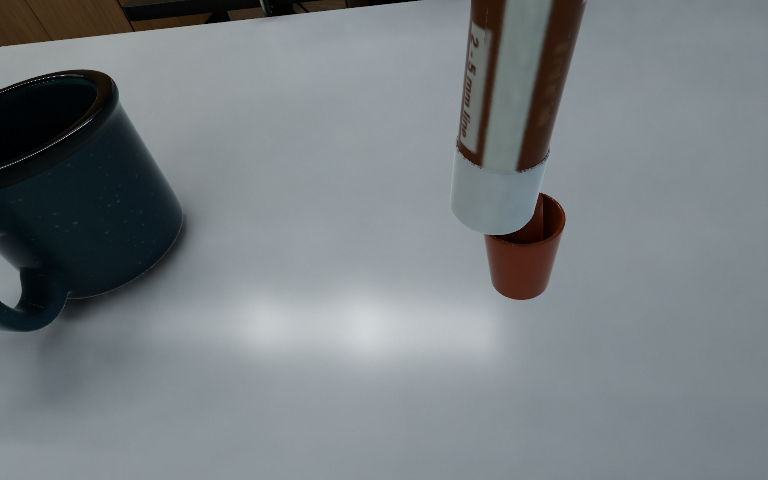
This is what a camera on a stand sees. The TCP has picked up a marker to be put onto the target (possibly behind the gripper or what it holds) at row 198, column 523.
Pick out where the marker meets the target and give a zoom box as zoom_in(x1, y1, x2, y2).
zoom_in(410, 90, 600, 280)
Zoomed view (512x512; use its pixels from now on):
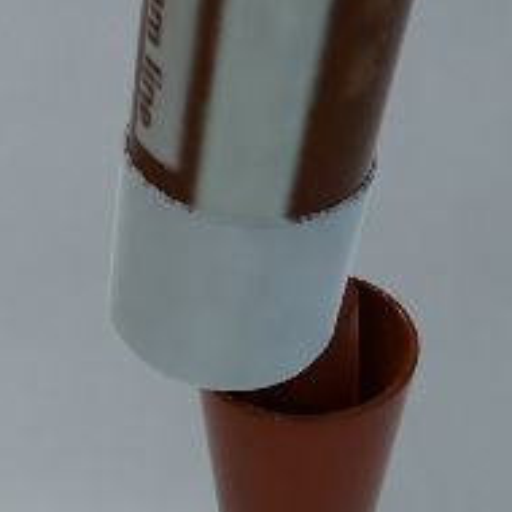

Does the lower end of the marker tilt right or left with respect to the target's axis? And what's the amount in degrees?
Left, 7.9 degrees

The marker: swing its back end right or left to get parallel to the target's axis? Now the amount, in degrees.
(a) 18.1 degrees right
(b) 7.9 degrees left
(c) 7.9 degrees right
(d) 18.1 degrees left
b

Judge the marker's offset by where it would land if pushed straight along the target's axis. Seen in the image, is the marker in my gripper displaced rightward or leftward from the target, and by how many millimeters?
Leftward, 7 mm

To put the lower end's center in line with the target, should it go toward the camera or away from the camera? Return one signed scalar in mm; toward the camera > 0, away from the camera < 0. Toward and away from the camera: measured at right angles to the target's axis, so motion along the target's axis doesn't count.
-6

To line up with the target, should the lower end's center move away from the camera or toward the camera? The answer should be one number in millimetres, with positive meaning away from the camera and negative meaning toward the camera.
+6

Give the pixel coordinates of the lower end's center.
(218, 316)

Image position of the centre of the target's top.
(305, 293)

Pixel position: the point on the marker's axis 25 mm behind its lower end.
(265, 41)

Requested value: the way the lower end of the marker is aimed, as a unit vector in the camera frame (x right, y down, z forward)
[0.03, 0.68, 0.73]

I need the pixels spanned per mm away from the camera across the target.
8.1

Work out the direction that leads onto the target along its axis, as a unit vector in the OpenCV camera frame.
[0.17, 0.68, 0.71]

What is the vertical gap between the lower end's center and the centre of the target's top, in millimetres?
3 mm

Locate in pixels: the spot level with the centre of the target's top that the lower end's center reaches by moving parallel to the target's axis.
(218, 341)

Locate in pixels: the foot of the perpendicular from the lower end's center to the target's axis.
(306, 268)

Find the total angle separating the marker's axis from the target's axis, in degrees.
8.0 degrees
